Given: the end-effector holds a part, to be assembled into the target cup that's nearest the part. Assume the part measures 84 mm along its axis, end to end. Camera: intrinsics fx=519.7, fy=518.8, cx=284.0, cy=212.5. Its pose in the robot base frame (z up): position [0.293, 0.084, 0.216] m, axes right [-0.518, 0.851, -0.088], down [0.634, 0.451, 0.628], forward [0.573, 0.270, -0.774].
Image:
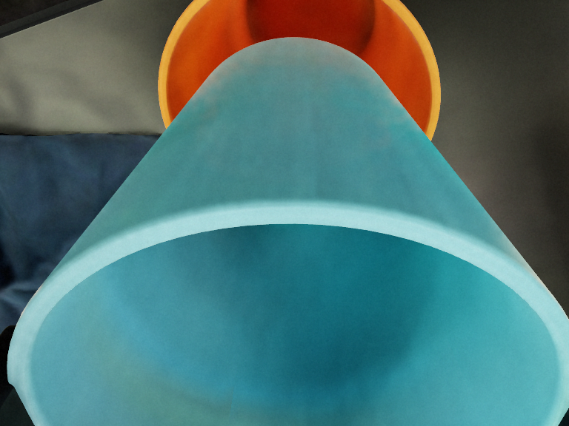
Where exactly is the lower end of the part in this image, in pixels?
[293, 137]

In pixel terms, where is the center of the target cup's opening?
[296, 112]

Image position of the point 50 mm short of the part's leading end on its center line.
[292, 263]

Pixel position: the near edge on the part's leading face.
[307, 35]

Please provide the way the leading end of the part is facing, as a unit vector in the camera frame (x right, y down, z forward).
[0.02, -0.61, 0.79]

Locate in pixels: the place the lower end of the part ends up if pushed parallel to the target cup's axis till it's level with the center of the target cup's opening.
[295, 121]

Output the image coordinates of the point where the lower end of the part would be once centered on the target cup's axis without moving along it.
[294, 127]

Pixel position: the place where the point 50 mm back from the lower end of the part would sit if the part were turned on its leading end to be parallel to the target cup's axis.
[274, 267]

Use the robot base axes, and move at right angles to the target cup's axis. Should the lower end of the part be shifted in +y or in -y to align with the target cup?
-y

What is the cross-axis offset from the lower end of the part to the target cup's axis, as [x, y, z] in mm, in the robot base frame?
[-2.6, -1.3, 0.0]

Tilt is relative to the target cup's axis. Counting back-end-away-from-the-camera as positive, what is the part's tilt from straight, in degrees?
-2 degrees

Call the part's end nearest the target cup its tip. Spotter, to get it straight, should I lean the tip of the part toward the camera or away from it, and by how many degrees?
Toward the camera, 2°

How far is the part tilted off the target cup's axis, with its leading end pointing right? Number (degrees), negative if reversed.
-4

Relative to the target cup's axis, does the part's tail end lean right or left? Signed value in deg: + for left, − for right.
-4

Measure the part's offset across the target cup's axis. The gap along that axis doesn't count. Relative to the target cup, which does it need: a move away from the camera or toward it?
toward

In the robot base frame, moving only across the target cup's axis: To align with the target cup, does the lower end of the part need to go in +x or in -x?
-x

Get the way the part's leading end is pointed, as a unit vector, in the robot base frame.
[0.06, -0.05, -1.00]

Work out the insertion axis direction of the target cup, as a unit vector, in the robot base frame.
[0.00, 0.00, -1.00]
